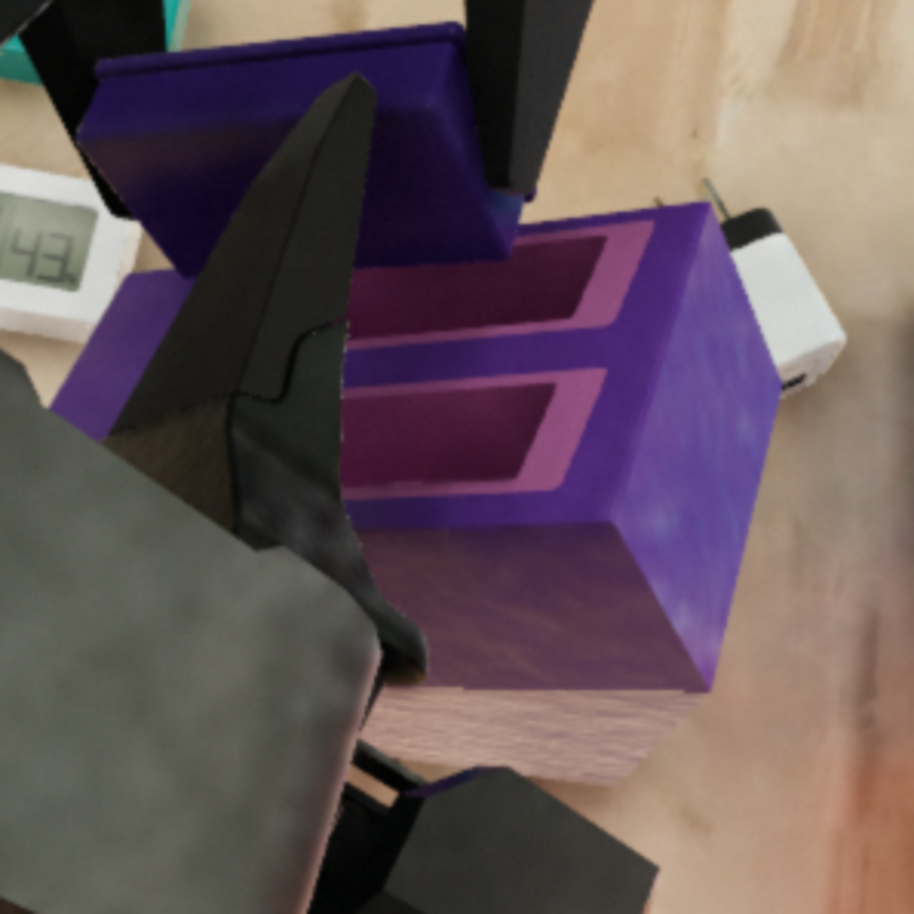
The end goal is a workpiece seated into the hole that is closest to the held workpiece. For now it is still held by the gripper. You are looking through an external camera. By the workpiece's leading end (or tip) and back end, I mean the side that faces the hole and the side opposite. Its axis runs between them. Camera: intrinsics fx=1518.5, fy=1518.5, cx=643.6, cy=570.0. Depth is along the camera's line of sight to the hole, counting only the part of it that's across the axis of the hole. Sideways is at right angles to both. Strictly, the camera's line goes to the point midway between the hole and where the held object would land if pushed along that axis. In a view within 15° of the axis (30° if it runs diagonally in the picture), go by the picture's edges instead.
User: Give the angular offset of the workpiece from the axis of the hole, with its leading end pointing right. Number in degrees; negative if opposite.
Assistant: -1
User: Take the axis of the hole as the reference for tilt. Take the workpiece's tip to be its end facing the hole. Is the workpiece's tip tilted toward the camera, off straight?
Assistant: No.
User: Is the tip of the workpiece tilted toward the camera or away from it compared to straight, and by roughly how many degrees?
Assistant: Away from the camera, 9°
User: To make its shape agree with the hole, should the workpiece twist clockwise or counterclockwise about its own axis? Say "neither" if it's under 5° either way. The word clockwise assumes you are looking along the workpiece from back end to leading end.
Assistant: neither
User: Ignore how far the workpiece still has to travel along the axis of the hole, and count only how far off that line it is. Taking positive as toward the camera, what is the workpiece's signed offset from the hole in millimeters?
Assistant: -5.5 mm
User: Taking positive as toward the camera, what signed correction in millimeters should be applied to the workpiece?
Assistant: +5.5 mm
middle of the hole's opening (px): (420, 294)
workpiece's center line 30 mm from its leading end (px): (264, 90)
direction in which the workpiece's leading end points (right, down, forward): [0.26, 0.50, 0.83]
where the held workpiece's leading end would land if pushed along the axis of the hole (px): (388, 290)
